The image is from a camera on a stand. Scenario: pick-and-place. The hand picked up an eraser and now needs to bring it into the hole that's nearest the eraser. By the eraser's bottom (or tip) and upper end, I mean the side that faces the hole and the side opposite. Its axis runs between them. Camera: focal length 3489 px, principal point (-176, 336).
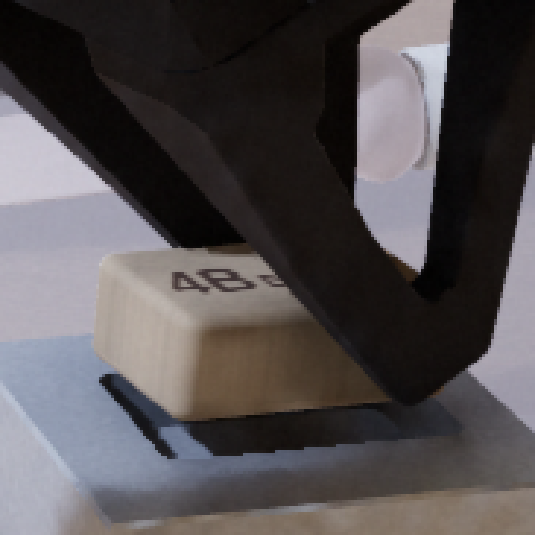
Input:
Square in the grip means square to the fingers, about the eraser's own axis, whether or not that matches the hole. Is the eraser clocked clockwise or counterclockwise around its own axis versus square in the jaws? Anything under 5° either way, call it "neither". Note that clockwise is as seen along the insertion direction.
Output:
Clockwise
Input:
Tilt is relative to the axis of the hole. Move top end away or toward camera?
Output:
toward
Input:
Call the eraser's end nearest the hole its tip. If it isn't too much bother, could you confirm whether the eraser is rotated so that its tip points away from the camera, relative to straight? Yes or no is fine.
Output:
No
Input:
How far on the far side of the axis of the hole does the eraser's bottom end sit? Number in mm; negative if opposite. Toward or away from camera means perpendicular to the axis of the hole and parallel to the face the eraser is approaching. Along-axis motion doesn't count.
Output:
2.1
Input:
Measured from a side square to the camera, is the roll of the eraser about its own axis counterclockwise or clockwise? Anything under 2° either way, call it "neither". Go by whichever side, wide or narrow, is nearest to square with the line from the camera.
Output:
Counterclockwise
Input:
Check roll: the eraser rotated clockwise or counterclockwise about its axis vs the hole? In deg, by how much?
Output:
6.4° counterclockwise
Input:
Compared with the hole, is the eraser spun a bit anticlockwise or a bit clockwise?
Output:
anticlockwise
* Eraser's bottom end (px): (266, 375)
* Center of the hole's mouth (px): (279, 403)
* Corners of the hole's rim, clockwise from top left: (93, 374), (383, 349), (470, 432), (167, 461)
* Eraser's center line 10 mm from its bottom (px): (275, 301)
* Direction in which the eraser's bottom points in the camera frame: [-0.07, 0.93, 0.36]
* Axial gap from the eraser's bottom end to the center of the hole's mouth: 2.7 mm
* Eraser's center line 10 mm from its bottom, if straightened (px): (273, 302)
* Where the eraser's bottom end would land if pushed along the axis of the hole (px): (264, 395)
